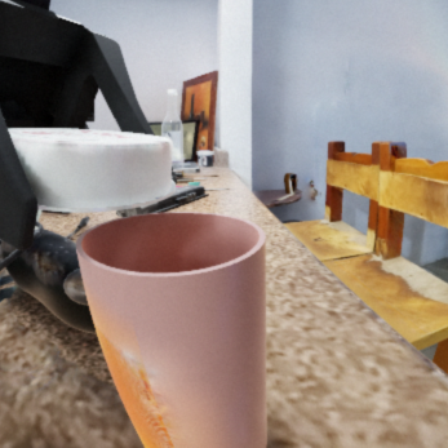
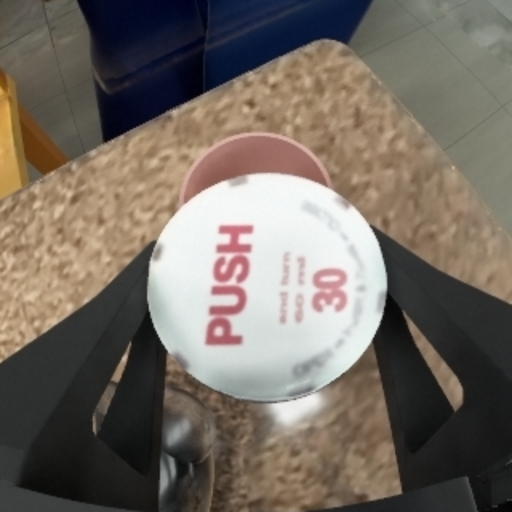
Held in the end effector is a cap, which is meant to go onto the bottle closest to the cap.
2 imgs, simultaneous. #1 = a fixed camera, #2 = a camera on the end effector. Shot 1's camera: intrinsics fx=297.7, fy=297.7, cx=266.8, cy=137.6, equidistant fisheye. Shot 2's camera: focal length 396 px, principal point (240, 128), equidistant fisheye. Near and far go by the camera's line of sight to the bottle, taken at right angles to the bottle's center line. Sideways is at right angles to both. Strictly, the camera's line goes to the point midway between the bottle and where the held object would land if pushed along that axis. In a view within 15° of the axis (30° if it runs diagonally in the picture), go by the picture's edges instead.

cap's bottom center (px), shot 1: (82, 182)
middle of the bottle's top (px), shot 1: (170, 234)
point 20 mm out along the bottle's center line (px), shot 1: (165, 158)
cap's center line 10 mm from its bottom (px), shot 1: (82, 149)
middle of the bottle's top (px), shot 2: (256, 199)
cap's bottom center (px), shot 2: (267, 291)
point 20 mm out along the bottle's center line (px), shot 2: (252, 173)
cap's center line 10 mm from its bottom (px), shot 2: (266, 281)
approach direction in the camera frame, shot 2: [0.08, 0.52, 0.85]
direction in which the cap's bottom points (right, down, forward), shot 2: [0.07, 0.60, 0.80]
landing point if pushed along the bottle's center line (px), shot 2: (267, 296)
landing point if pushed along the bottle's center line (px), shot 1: (86, 221)
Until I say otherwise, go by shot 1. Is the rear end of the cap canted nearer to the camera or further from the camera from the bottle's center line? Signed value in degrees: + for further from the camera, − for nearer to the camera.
-4
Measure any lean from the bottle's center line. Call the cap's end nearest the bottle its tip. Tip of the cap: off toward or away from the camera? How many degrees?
Away, 4°
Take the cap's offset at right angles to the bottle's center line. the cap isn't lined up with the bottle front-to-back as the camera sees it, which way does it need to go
forward, toward the camera
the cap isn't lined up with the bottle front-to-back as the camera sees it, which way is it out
back, away from the camera
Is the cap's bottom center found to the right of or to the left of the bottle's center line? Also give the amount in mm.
left, 23.9 mm
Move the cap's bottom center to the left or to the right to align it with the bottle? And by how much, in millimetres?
right, 23.9 mm
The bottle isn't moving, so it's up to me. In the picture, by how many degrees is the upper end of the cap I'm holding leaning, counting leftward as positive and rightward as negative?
-4°
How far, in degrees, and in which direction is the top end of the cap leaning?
4° to the right
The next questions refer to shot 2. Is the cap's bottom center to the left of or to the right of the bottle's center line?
right
